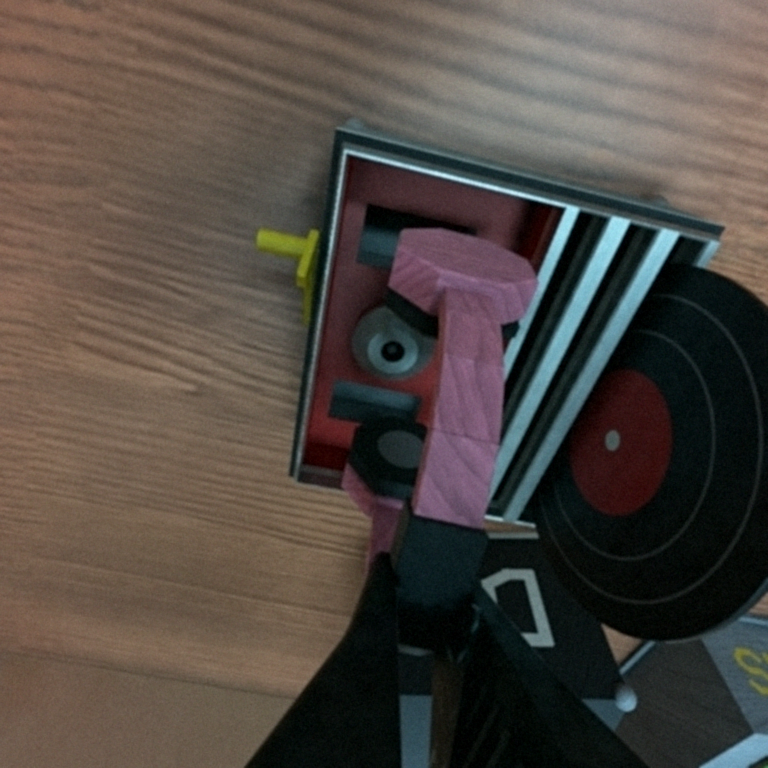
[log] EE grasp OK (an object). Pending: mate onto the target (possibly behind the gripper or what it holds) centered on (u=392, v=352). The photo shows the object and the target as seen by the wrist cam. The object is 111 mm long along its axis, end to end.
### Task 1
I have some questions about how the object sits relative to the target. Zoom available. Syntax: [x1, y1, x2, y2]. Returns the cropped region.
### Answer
[220, 100, 660, 540]
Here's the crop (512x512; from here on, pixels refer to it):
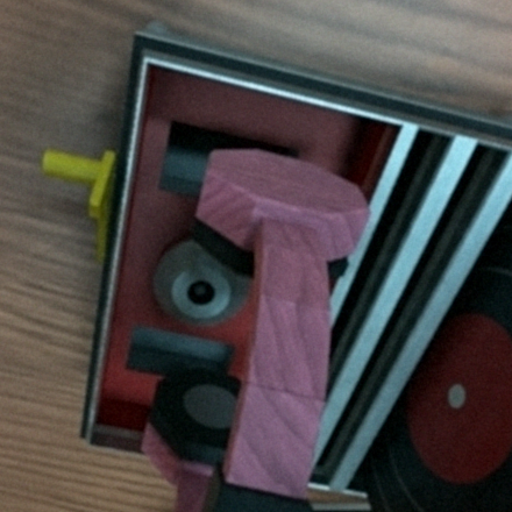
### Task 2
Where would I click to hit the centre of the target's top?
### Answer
[201, 293]
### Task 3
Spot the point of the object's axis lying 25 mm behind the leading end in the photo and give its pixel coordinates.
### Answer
[235, 341]
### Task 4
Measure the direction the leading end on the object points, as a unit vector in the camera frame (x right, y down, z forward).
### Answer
[0.09, -0.56, 0.82]
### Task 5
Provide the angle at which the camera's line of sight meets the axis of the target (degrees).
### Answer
28°
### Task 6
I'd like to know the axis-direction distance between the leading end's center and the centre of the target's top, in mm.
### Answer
7.7 mm
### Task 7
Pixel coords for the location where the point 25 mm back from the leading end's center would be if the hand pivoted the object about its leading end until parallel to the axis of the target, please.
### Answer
[240, 339]
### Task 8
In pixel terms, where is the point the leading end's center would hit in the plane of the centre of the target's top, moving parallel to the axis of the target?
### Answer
[236, 292]
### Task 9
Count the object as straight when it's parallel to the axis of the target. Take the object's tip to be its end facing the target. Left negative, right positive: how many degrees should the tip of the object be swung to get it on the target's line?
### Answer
-3°
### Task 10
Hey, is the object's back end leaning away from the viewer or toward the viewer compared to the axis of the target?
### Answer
Away
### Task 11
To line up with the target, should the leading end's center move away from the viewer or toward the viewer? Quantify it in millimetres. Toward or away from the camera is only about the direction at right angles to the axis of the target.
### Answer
0.0 mm
